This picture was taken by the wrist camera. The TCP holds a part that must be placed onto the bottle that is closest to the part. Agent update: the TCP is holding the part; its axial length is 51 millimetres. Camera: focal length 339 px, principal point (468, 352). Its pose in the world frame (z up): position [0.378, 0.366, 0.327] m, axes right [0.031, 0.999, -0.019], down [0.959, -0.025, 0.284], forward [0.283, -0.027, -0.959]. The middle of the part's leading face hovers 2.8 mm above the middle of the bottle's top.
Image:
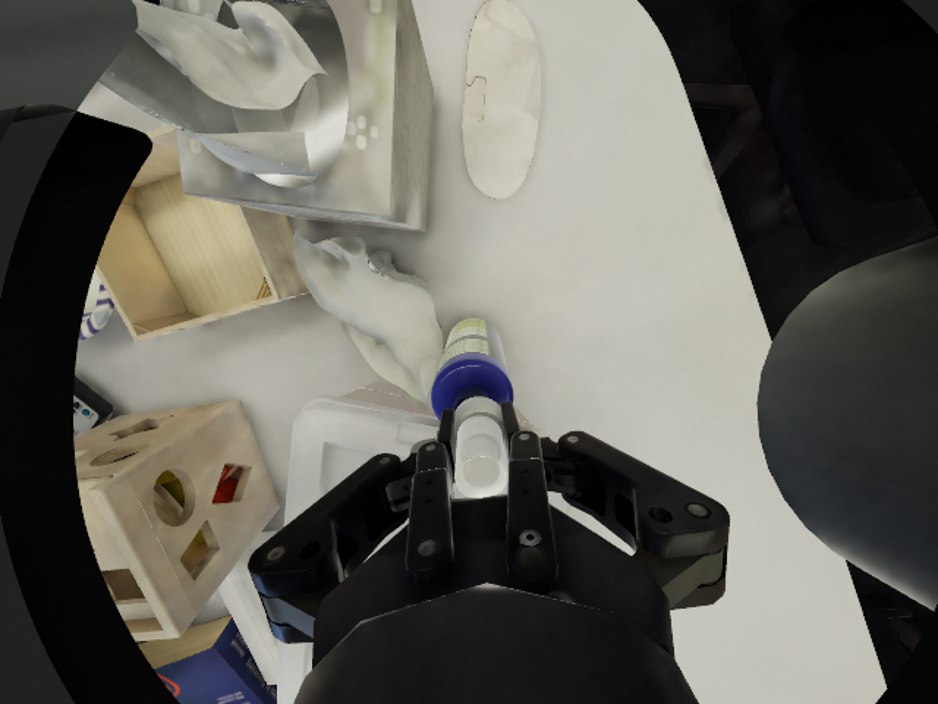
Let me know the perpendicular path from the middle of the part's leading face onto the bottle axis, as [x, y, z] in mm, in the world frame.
[-1.8, -3.7, 0.0]
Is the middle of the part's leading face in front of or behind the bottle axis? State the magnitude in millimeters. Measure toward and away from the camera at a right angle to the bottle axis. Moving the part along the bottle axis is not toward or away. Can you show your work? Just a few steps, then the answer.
Leading end at (478, 419), bottle at (472, 414)
Gap along the axis ≈ 2.8 mm
Pushed straight on, it lands at (478, 417)
Its miss has a component of 2.8 px away from the viewer
Scale that way ≈ 1.63 px/mm
Offset = 2.8 / 1.63 = 1.7 mm
=> Behind, 1.7 mm
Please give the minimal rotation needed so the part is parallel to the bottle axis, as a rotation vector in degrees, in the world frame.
[1, 0, 0]
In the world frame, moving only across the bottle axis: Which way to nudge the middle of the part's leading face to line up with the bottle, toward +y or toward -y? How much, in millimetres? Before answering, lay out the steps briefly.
Move to the right ≈ -3.8 mm, along [0.03, 1.00, 0.00]
Move away from the viewer ≈ -1.7 mm, along [1.00, -0.03, 0.00]
y: -3.8 × 1.0 + -1.7 × -0.03 = -3.7 mm
=> -y, 3.7 mm
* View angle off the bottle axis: 27 degrees
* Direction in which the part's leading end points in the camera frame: [0.01, -0.28, 0.96]
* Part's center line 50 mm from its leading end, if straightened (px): (479, 478)
